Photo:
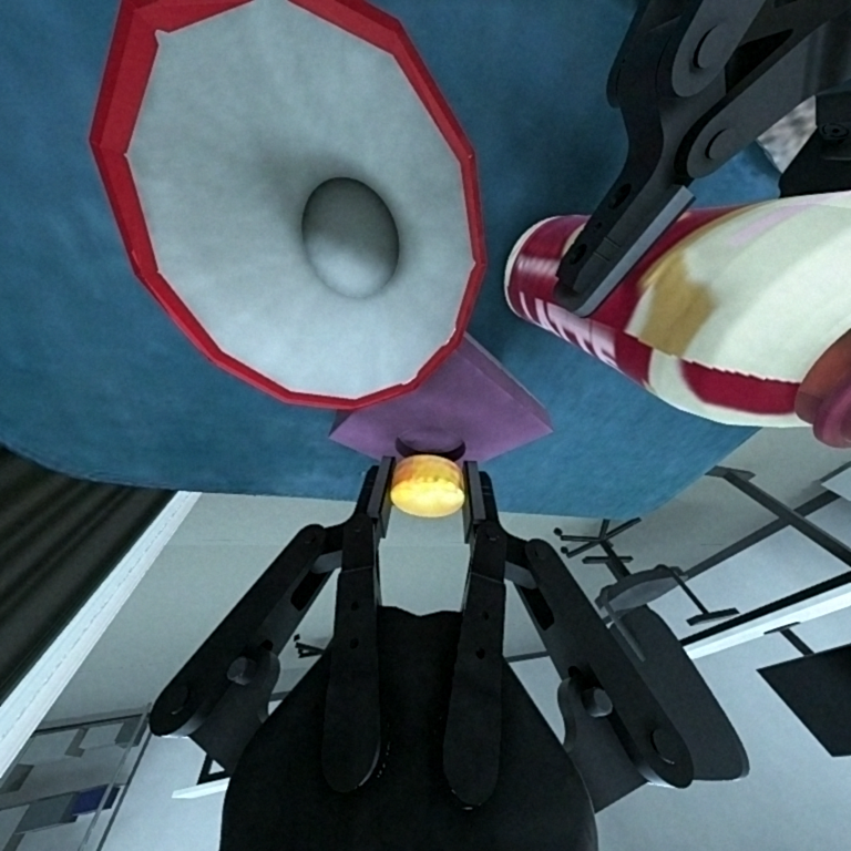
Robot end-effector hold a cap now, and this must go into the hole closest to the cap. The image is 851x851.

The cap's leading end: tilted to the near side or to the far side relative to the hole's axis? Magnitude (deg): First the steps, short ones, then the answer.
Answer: If it were straight, the cap would be seen about 63° from end-on
It's seen about 53° from end-on
Its tail end leans 63 - 53 = 10° to the near side, so its leading end points to the far side
Answer: 10° to the far side
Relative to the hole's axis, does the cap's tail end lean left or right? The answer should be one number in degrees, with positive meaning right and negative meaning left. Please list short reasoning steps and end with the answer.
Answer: Leading end at [427, 474]
10 mm back along its center line: [426, 490]
If it were straight, that would be at [426, 491]
The difference has a component of 0.2 px right
At about 1.86 px/mm, that's 0.2 / 1.86 = 0.1 mm
Its tail end leans asin(0.1 / 10) = 1° that way, so its leading end points left
Answer: 1
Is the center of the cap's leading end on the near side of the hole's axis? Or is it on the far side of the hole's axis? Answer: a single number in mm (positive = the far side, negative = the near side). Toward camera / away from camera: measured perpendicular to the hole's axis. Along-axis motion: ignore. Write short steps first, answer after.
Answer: Leading end at [427, 474], hole at [430, 448]
Gap along the axis ≈ 19.9 mm
Pushed straight in, it lands at [430, 445]
Its miss has a component of 2.8 px to the near side
Scale that way ≈ 0.88 px/mm
Offset = 2.8 / 0.88 = 3.2 mm
Answer: -3.2
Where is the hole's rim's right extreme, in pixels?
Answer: [465, 450]
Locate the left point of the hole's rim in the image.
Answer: [394, 445]
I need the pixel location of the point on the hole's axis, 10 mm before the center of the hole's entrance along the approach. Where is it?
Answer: [429, 462]
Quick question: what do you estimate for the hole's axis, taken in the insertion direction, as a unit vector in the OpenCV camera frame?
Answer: [0.07, -0.79, 0.61]
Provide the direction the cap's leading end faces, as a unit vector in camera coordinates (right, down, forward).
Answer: [0.06, -0.67, 0.74]
